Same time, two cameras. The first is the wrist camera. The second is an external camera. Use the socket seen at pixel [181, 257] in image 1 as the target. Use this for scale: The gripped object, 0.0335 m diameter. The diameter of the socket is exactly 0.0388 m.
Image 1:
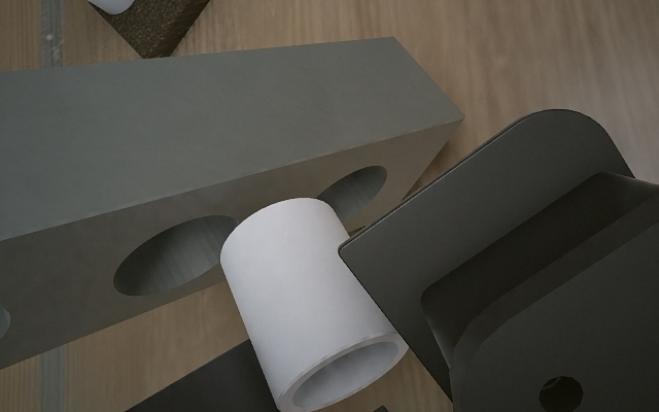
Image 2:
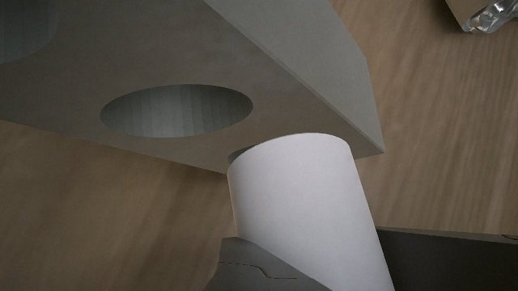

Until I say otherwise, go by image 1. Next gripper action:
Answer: Tilt the gripped object's back end 6 degrees to the right and 12 degrees further from the camera, pivoting on its leading end. Move the gripped object 26 mm to the left and 11 mm further from the camera. Then push it straight in.
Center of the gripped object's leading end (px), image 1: (280, 240)
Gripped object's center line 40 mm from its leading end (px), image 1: (345, 372)
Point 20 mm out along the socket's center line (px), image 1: (212, 315)
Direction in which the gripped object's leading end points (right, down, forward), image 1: [-0.43, -0.71, 0.56]
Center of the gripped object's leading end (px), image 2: (288, 164)
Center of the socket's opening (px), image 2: (178, 114)
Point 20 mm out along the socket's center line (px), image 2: (185, 190)
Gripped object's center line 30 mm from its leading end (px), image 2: (314, 275)
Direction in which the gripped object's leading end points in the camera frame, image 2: [-0.18, -0.86, 0.47]
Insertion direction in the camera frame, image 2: [-0.13, -0.96, 0.26]
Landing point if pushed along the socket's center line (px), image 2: (280, 111)
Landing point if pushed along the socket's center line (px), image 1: (253, 198)
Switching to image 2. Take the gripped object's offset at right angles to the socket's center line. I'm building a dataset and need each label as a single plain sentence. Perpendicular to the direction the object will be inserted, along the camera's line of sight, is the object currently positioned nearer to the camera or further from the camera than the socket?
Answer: It is positioned further from the camera.
